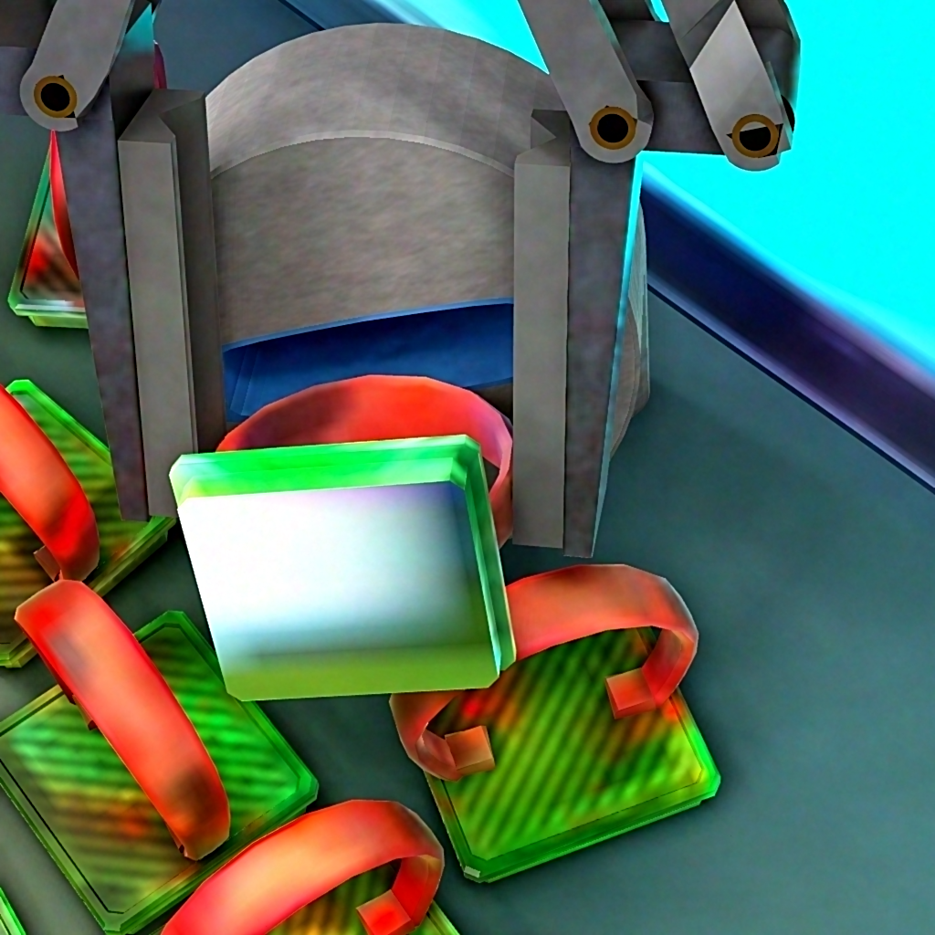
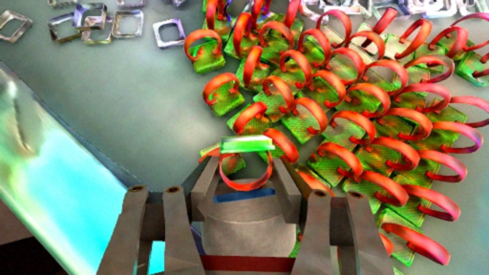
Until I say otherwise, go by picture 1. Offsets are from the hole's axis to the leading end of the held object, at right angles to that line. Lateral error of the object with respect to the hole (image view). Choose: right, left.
Right
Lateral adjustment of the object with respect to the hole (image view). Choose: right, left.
Left
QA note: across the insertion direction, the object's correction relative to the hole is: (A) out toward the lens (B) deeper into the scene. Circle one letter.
A
